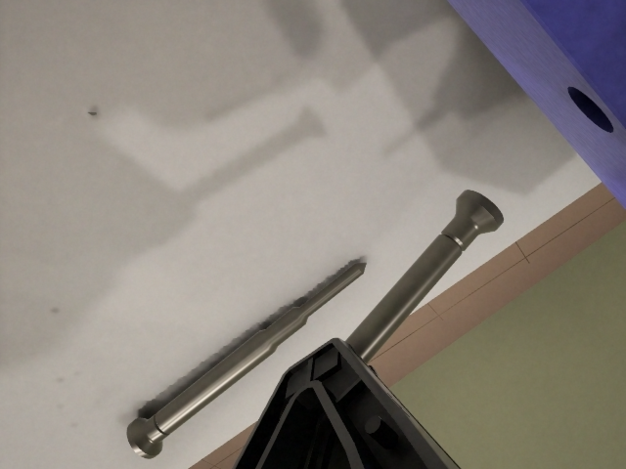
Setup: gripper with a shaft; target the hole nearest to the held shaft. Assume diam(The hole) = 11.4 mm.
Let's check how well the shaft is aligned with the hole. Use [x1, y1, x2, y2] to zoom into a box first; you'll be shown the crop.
[236, 0, 626, 390]
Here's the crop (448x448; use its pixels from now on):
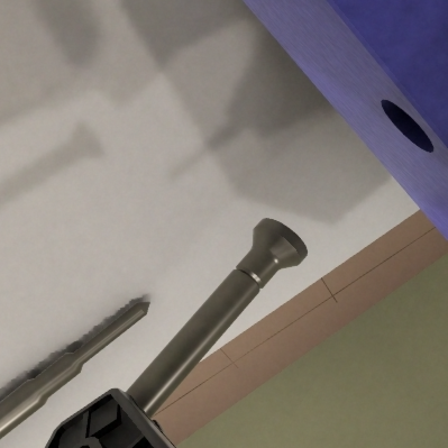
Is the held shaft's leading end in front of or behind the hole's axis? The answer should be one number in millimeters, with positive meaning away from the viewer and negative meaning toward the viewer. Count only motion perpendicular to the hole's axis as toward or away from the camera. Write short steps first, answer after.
Leading end at (285, 236), hole at (406, 126)
Gap along the axis ≈ 25.3 mm
Pushed straight in, it lands at (405, 135)
Its miss has a component of 7.5 px away from the viewer
Scale that way ≈ 1.48 px/mm
Offset = 7.5 / 1.48 = 5.1 mm
So: 5.1
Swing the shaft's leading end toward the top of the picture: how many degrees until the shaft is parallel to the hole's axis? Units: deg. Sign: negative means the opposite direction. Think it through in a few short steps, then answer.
Leading end at (285, 236)
30 mm back along its center line: (175, 361)
If it were straight, that would be at (159, 340)
The difference has a component of 24.7 px toward the bottom of the picture
At about 5.63 px/mm, that's 24.7 / 5.63 = 4.4 mm
Its rear end leans asin(4.4 / 30) = 8° that way, so its leading end points toward the top of the picture
So: -8
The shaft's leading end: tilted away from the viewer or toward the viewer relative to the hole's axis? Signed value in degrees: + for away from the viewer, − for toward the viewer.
24
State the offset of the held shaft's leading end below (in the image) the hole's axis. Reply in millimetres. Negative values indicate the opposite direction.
1.1
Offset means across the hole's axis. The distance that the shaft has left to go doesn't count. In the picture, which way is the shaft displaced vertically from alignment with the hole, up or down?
Down
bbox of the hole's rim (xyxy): [381, 99, 433, 152]
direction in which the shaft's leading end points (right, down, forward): [0.67, -0.72, 0.16]
